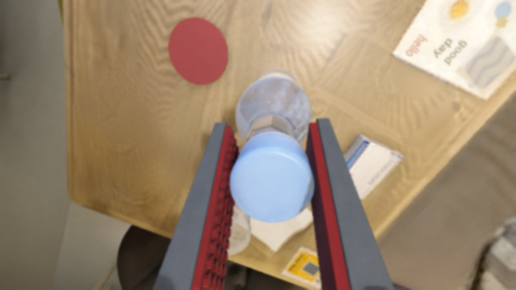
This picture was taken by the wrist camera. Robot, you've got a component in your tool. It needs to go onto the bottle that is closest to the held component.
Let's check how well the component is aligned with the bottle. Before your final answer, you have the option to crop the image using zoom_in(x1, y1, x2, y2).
zoom_in(200, 70, 340, 210)
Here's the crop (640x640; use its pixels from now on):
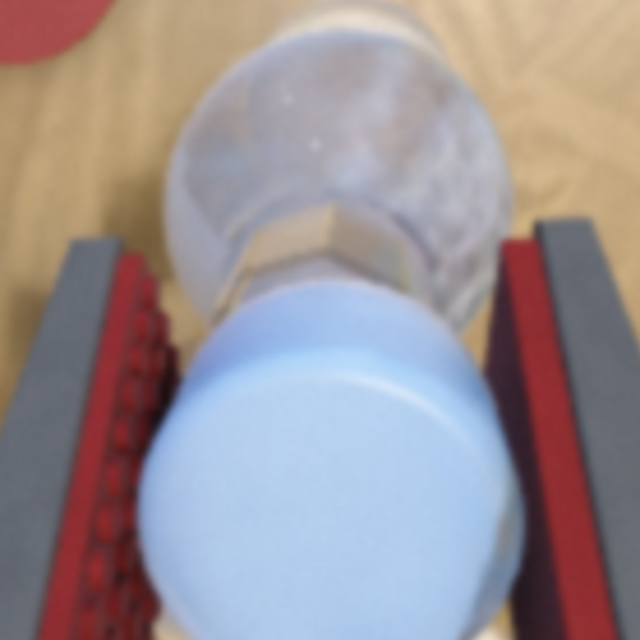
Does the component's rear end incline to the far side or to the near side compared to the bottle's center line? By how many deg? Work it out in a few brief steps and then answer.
Leading end at [333, 430]
20 mm back along its center line: [326, 525]
If it were straight, that would be at [324, 548]
The difference has a component of 22.0 px to the near side
At about 10.24 px/mm, that's 22.0 / 10.24 = 2.1 mm
Its rear end leans asin(2.1 / 20) = 6° that way, so its leading end points to the far side
Final answer: 6° to the near side
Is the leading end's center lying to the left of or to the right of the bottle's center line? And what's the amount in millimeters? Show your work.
Leading end at [333, 430], bottle at [316, 357]
Gap along the axis ≈ 13.3 mm
Pushed straight on, it lands at [337, 374]
Its miss has a component of 23.2 px right
Scale that way ≈ 8.71 px/mm
Offset = 23.2 / 8.71 = 2.7 mm
Final answer: 2.7 mm right
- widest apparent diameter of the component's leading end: 314 px
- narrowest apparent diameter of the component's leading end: 289 px
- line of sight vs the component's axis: 23°
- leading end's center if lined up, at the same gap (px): [309, 410]
